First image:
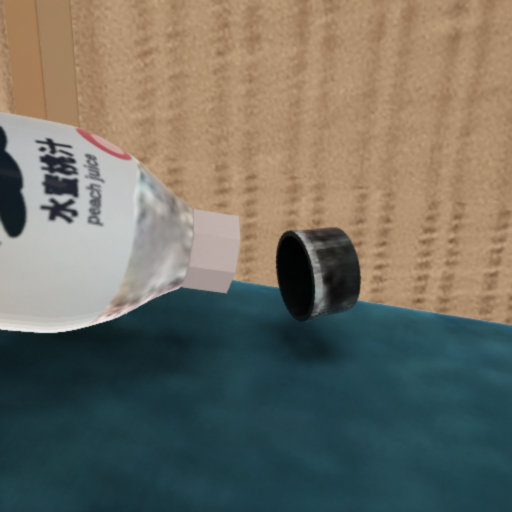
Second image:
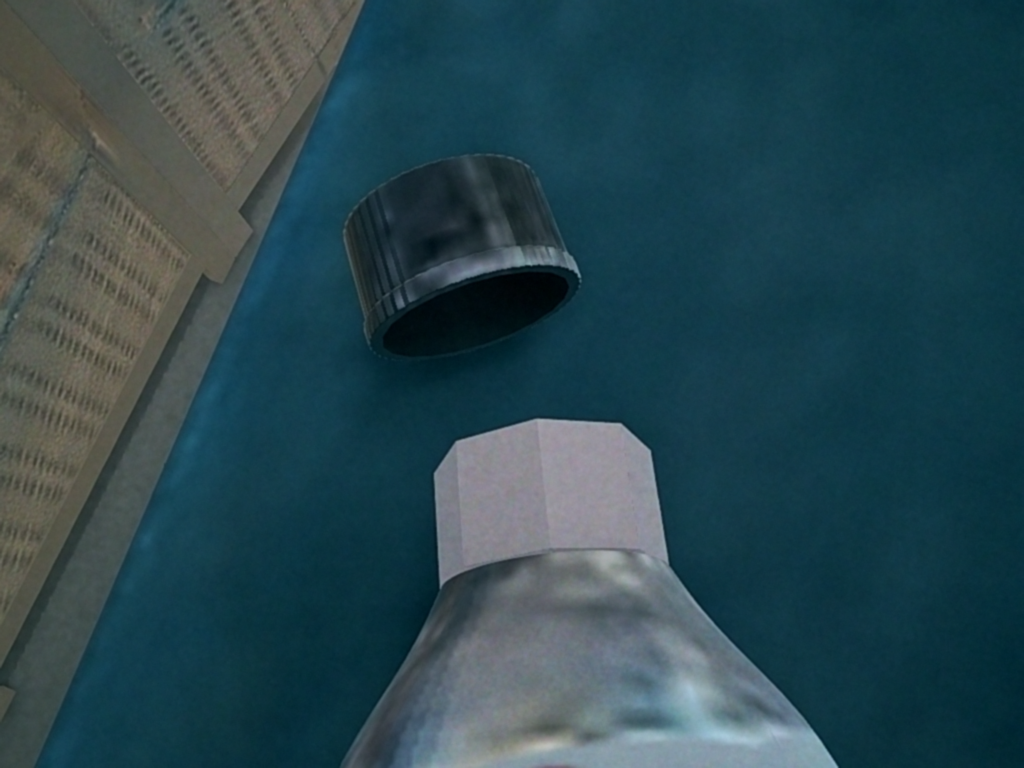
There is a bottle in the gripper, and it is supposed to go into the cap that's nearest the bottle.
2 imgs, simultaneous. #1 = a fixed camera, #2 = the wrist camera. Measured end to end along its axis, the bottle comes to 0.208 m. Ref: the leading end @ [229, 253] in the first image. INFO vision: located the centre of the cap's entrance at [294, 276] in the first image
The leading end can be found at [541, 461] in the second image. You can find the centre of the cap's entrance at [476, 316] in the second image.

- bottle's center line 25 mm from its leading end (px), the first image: [156, 243]
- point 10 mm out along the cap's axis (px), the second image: [497, 377]
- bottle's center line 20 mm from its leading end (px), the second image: [558, 616]
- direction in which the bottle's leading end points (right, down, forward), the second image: [-0.09, -0.90, 0.43]
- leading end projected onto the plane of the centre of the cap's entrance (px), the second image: [480, 280]
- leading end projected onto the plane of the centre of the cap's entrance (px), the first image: [299, 243]

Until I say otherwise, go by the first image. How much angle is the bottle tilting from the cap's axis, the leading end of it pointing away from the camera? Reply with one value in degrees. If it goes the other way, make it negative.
-5

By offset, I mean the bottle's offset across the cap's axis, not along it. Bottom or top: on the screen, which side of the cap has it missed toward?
top

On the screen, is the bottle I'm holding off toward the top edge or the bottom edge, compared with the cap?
top

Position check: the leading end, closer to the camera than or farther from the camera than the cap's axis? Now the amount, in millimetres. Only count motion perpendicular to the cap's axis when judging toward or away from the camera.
8.5 mm closer

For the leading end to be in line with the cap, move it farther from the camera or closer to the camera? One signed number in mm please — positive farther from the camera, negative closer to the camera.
8.5

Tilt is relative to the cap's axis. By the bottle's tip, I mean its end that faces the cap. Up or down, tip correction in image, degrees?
Up 16°

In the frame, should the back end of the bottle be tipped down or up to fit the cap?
down

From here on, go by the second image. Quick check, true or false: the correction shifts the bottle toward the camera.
False

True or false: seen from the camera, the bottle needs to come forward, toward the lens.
False
